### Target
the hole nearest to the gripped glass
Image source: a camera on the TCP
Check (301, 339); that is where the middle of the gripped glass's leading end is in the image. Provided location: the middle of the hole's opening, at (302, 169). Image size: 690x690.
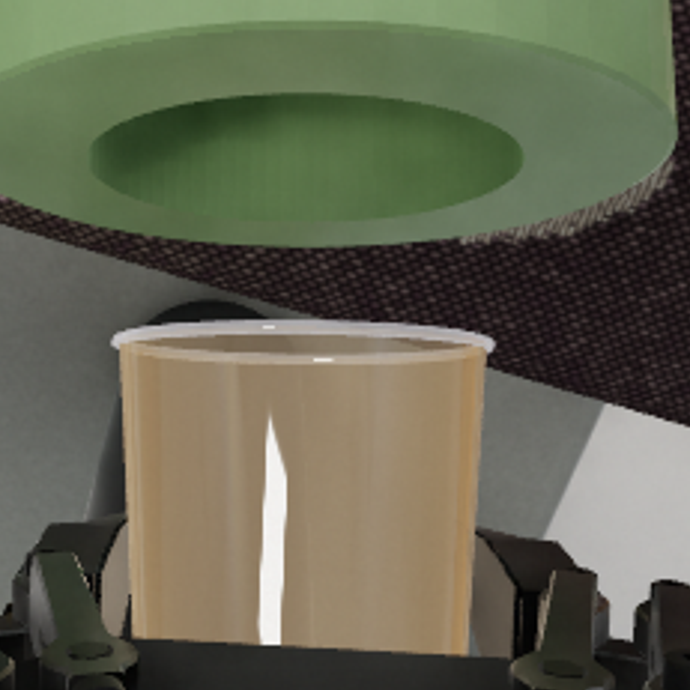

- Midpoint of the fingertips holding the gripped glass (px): (295, 529)
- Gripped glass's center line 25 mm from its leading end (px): (299, 472)
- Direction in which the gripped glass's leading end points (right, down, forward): [0.02, -0.99, 0.14]
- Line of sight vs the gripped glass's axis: 85 degrees
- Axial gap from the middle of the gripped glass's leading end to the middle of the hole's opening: 26 mm
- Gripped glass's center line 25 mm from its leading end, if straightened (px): (300, 472)
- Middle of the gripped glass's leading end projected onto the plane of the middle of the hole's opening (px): (302, 205)

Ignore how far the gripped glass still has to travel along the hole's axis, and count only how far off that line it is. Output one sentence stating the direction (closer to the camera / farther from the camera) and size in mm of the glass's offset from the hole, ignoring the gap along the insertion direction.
The glass is 24 mm farther from the camera.

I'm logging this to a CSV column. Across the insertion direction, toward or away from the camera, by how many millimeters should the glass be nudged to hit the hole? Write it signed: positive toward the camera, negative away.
24

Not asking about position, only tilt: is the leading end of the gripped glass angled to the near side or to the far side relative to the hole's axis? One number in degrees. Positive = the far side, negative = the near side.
-3

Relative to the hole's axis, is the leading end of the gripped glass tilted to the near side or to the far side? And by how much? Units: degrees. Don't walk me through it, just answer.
3 degrees to the near side
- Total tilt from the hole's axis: 3 degrees
